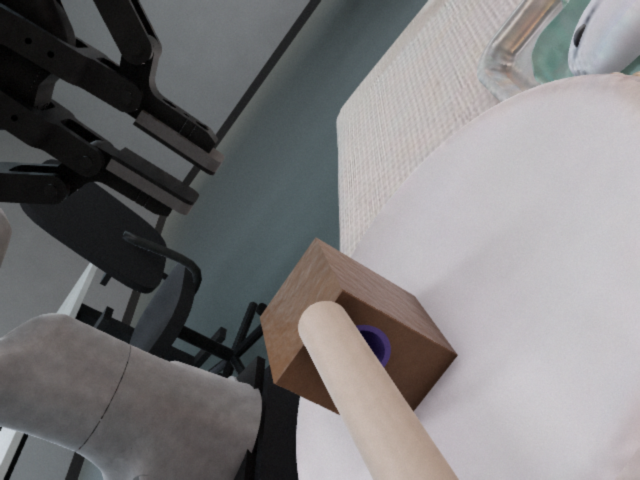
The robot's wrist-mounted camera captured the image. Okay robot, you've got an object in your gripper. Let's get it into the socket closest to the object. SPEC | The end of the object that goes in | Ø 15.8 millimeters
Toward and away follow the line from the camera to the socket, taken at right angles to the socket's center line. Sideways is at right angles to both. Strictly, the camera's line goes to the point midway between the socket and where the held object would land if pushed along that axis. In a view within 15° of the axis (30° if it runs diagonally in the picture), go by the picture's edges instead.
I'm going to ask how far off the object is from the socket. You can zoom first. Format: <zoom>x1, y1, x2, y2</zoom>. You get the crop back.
<zoom>210, 220, 420, 430</zoom>
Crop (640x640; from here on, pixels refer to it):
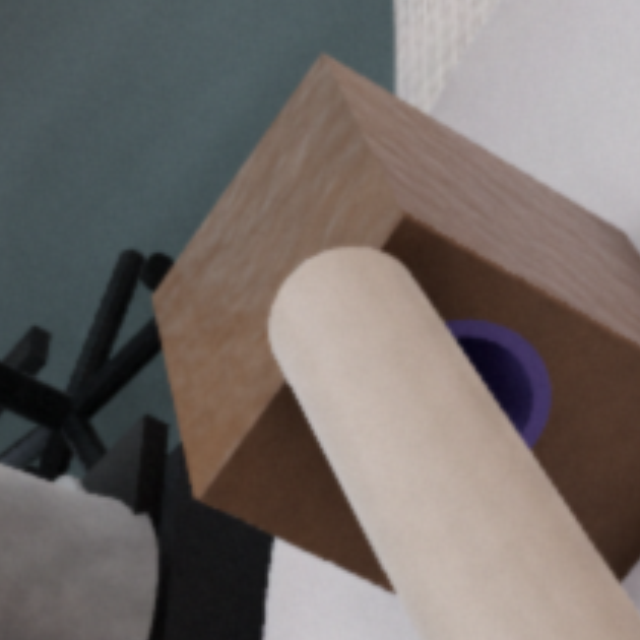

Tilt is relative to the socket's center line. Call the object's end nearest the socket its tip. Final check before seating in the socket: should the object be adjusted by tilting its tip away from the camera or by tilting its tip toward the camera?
It should be adjusted by tilting its tip 4° away from the camera.

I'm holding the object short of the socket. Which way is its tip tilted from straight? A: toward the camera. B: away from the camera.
A

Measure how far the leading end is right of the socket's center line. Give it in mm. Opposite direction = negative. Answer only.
-7

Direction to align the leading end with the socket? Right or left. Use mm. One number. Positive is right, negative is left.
7

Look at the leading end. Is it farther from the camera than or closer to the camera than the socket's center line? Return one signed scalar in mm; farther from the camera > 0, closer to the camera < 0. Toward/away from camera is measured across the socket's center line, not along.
-19

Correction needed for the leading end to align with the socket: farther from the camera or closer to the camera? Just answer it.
farther

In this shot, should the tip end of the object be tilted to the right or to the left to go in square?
It should be tilted to the right.

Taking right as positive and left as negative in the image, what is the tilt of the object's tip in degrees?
-5°
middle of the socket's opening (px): [455, 407]
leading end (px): [338, 307]
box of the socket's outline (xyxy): [376, 337, 532, 476]
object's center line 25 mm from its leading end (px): [418, 444]
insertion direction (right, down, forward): [-0.18, -0.36, 0.92]
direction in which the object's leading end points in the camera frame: [-0.29, -0.38, 0.88]
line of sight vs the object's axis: 34 degrees
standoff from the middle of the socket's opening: 3 mm
